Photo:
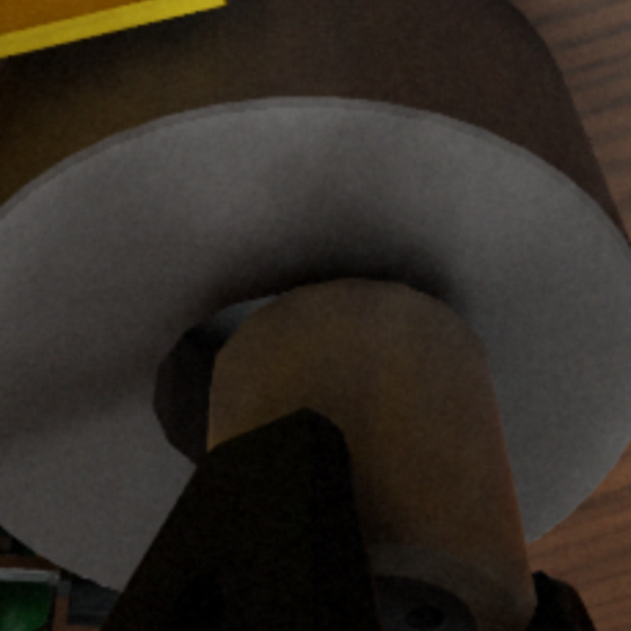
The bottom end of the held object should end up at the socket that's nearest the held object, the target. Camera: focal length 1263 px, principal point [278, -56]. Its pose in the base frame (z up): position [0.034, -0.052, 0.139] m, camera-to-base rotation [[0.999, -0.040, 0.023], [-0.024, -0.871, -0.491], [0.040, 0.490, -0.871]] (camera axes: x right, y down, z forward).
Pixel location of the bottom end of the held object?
[349, 367]
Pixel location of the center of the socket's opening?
[293, 396]
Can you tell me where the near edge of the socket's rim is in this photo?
[282, 293]
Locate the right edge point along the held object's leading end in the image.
[484, 358]
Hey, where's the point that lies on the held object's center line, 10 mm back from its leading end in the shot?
[355, 445]
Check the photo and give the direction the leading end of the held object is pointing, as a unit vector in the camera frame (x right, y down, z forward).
[-0.02, -0.52, 0.85]
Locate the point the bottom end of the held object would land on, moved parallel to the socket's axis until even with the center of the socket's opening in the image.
[347, 342]
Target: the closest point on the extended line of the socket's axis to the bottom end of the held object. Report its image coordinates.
[294, 421]
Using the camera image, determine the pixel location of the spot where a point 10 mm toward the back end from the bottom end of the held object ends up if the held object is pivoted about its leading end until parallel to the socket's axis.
[358, 443]
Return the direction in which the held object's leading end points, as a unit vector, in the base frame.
[0.03, 0.03, -1.00]
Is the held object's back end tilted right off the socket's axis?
No
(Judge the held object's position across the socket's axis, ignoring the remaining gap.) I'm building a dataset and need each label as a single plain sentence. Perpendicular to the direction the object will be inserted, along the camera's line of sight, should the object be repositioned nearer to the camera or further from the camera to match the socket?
It should be repositioned further from the camera.
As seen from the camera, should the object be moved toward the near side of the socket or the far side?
far
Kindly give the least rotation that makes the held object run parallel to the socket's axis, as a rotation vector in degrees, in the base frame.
[-2, 1, 0]
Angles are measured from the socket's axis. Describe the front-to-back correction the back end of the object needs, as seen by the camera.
Leaning toward the camera
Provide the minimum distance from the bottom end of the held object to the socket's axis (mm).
10.3
